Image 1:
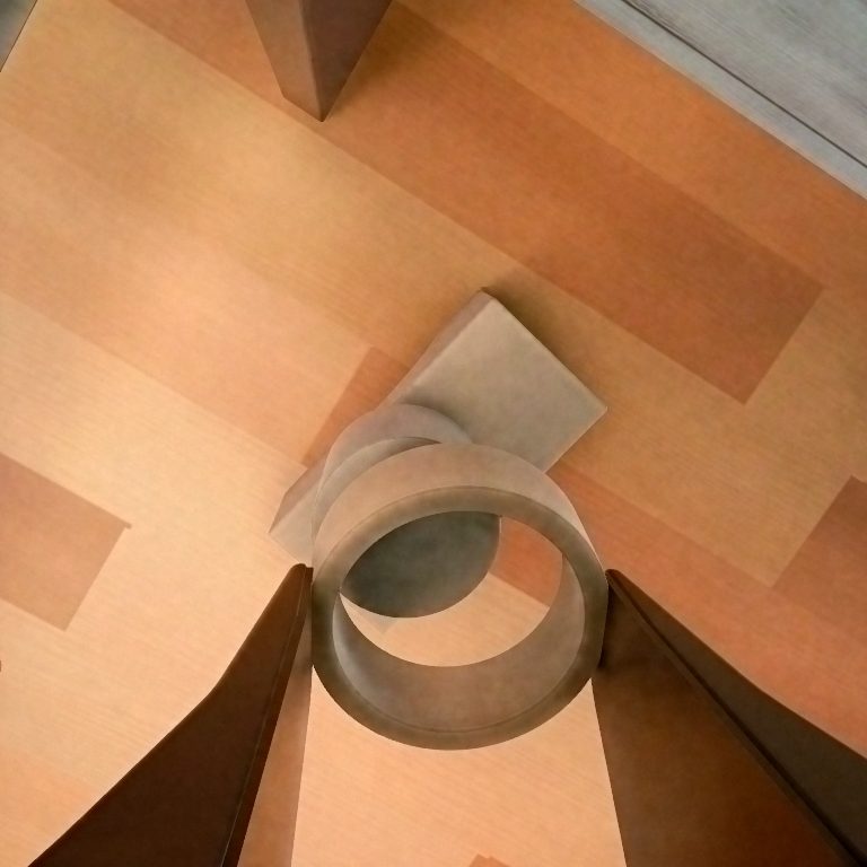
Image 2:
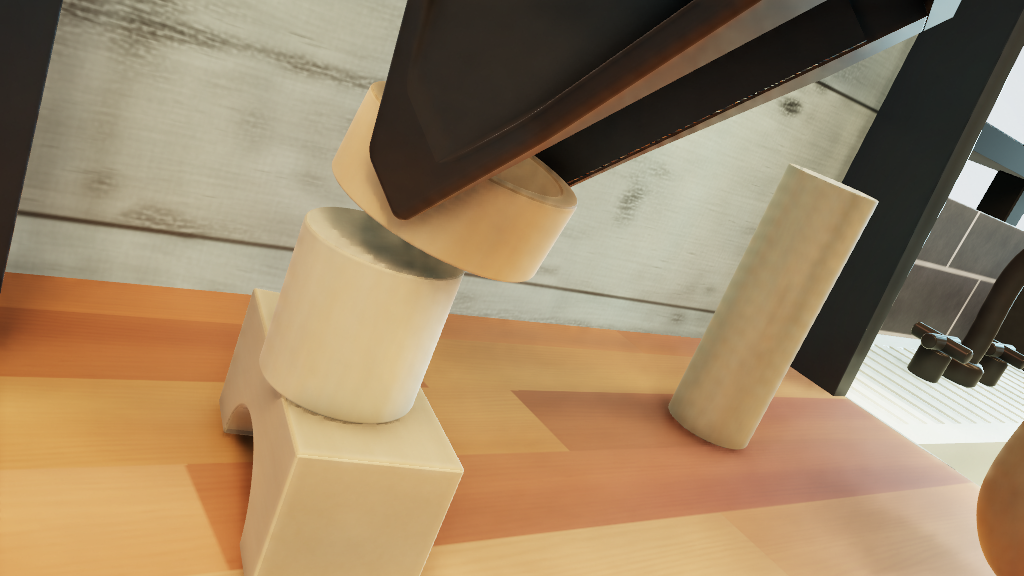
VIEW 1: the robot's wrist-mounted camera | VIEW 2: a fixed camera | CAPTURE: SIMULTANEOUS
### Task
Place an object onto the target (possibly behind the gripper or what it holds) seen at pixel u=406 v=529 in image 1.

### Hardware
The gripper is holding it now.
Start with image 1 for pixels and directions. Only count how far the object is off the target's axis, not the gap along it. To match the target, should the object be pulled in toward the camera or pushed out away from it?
Pulled in

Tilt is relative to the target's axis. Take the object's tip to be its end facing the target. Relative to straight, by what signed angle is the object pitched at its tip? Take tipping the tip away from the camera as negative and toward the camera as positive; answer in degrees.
+9°

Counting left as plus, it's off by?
-5.7 mm

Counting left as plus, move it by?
5.7 mm

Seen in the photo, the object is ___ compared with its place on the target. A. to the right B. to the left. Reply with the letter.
A
